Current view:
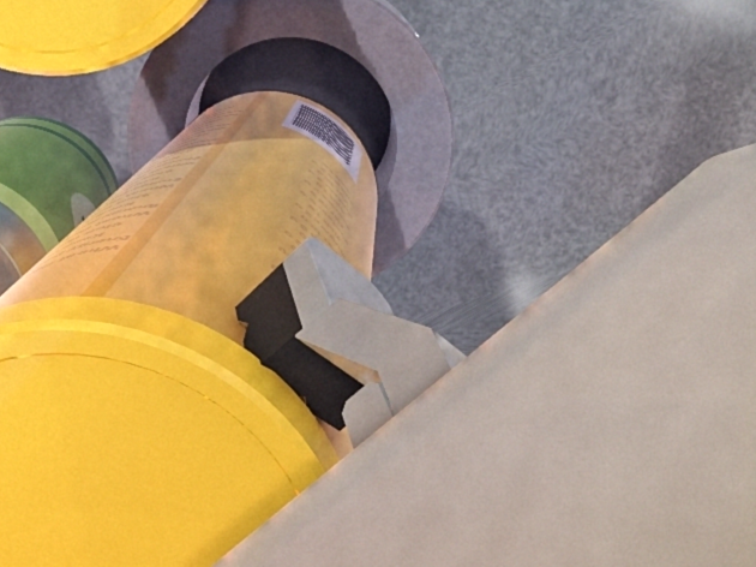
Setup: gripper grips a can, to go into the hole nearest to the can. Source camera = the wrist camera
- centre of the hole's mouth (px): (290,144)
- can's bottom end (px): (270,196)
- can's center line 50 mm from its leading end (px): (248,242)
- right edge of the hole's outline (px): (397,145)
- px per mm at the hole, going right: 3.0
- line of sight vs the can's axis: 16.0°
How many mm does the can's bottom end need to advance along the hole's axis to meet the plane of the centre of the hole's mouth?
Unclear from nearly end-on: about 12 to 48 mm. A side view would settle it.
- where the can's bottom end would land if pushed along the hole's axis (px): (274,176)
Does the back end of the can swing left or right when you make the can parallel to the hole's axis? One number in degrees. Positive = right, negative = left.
3.8
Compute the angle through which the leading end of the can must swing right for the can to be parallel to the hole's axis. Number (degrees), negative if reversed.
-3.8
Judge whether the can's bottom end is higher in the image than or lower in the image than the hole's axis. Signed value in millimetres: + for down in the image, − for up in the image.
11.1
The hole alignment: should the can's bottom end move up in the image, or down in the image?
up
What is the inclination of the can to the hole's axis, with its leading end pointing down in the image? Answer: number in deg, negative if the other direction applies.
1.2
